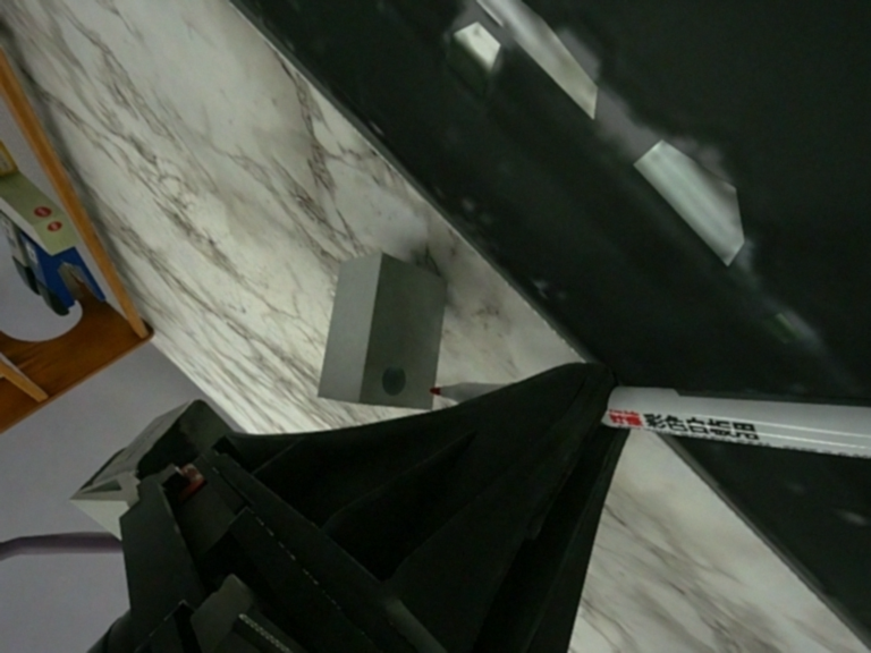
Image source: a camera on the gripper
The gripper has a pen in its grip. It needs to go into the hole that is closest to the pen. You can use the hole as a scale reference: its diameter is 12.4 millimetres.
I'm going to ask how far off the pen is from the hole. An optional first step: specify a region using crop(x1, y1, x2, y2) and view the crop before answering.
crop(320, 300, 490, 470)
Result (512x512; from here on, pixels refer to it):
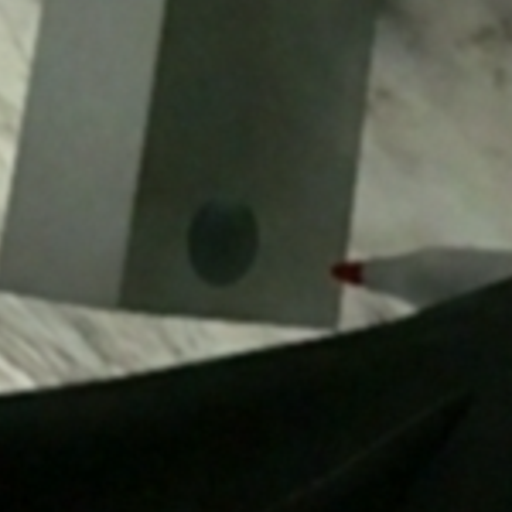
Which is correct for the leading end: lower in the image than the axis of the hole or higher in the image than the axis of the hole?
lower
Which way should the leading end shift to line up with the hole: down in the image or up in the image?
up
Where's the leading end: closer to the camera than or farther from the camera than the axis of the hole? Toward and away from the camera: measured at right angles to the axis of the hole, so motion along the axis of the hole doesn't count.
farther
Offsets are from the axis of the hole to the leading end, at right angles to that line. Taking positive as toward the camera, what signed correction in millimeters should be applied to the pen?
+6.0 mm
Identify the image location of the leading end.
[332, 271]
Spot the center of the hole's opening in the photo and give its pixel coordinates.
[223, 241]
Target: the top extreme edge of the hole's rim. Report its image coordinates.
[229, 195]
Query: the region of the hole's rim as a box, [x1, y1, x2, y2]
[187, 194, 258, 287]
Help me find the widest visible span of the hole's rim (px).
93 px
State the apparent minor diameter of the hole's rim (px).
70 px
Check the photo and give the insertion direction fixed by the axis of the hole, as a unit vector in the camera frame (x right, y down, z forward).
[-0.72, 0.03, 0.69]
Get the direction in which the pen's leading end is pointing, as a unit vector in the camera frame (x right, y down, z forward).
[-0.72, 0.05, 0.69]
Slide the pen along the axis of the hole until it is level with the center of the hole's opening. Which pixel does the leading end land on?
[255, 262]
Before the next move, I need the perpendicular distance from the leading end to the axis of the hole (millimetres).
6.5 mm
